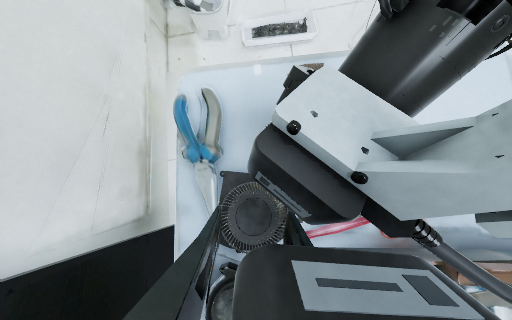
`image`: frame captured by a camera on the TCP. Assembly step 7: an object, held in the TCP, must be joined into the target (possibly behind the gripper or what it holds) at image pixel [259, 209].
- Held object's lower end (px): (253, 215)
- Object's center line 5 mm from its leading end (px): (253, 216)
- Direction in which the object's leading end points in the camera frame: [-0.07, 0.27, 0.96]
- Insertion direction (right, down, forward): [0.09, 0.11, 0.99]
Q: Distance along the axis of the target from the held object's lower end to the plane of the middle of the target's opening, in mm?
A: Hard to tell when looking along the axis: probably 34 to 54 mm. A side view would settle it.
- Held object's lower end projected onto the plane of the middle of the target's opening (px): (257, 207)
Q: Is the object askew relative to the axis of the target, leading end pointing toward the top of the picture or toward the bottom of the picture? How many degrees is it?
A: Down, 9°
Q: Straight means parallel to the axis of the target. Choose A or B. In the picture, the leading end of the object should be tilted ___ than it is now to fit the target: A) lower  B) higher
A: B
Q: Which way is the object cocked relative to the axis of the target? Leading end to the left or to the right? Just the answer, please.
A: Left
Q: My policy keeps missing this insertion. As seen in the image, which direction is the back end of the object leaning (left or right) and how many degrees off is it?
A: Right, 9 degrees
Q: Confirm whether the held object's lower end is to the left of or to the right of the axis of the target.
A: Left
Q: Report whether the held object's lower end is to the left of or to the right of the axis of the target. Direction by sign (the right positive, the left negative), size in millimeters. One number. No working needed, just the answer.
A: -3.0
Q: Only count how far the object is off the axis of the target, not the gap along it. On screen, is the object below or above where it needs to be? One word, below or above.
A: above
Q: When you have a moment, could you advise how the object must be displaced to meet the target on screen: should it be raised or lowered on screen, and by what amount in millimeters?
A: Lowered, 2.9 mm
